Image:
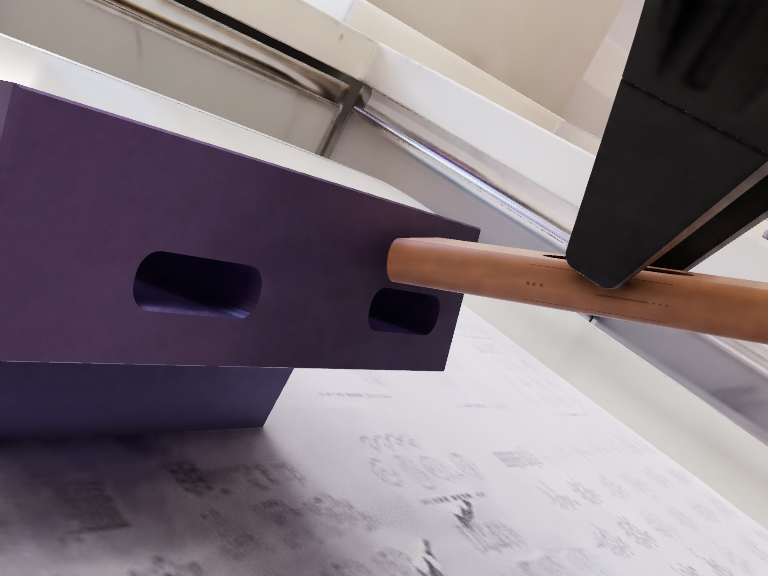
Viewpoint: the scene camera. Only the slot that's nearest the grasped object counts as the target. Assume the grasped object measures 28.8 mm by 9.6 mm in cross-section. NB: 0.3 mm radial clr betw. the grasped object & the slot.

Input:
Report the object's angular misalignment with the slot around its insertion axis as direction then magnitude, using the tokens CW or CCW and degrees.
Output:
CCW 7

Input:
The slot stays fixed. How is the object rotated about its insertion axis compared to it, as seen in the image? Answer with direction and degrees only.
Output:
counterclockwise 7 degrees

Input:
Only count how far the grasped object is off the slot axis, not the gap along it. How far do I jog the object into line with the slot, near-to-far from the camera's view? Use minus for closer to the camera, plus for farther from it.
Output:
+7.8 mm

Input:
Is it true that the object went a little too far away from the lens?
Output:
No

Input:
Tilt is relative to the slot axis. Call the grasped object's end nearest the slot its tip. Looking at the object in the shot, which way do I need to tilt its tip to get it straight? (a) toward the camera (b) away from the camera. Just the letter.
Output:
b

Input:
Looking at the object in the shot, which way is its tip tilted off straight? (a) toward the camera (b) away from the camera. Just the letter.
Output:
a

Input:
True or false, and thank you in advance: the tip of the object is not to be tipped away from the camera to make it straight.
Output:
False

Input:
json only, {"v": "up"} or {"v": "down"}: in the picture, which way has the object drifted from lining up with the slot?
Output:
{"v": "up"}

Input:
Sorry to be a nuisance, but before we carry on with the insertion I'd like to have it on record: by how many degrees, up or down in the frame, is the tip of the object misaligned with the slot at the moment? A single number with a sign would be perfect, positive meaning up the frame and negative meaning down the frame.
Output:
-6°

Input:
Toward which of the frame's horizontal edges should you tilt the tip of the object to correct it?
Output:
Toward the top edge

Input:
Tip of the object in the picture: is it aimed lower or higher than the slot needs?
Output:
lower

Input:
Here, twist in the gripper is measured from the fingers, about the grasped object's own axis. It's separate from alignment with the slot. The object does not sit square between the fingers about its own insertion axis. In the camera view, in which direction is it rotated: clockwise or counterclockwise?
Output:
Counterclockwise

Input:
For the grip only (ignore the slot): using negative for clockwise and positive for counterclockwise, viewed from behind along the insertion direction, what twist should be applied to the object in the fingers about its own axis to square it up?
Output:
-6°

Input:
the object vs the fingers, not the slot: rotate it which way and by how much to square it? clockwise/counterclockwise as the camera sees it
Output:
clockwise, 6°
